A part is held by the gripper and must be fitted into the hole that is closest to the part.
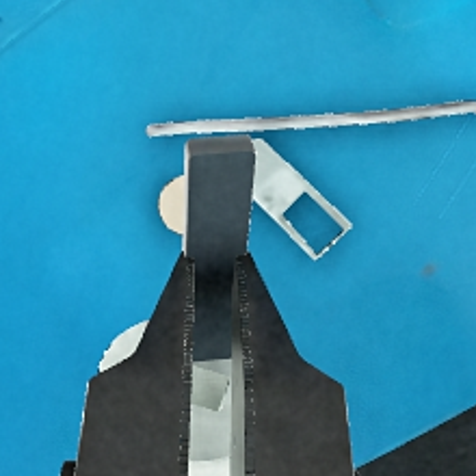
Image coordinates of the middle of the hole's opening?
(188,383)
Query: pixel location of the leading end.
(207,353)
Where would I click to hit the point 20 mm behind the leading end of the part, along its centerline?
(211,282)
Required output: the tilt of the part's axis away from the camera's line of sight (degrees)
37
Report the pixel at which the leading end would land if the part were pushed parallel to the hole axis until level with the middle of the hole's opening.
(201,371)
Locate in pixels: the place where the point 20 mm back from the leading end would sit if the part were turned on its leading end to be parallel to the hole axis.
(226,280)
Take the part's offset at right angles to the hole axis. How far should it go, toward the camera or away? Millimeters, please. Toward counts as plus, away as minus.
+3.6 mm
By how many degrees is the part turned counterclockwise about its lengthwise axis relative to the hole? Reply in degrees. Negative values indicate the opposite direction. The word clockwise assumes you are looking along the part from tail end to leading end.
21
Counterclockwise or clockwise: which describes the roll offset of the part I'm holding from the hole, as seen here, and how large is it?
Counterclockwise, 21°.
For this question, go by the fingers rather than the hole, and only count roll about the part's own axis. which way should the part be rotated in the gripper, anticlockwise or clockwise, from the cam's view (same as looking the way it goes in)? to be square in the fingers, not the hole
clockwise
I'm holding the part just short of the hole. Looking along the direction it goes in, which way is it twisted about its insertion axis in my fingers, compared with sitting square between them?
Counterclockwise
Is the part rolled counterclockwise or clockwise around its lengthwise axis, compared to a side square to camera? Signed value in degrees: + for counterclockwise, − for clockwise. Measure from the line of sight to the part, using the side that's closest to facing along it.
11
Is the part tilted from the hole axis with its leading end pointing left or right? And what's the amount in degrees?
7 deg right
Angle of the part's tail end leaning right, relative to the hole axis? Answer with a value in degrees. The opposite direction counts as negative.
-7
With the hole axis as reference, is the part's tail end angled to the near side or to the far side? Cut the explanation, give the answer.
Near side
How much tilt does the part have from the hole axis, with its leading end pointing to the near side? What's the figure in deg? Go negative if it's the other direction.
-3
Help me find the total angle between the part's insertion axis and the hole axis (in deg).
7
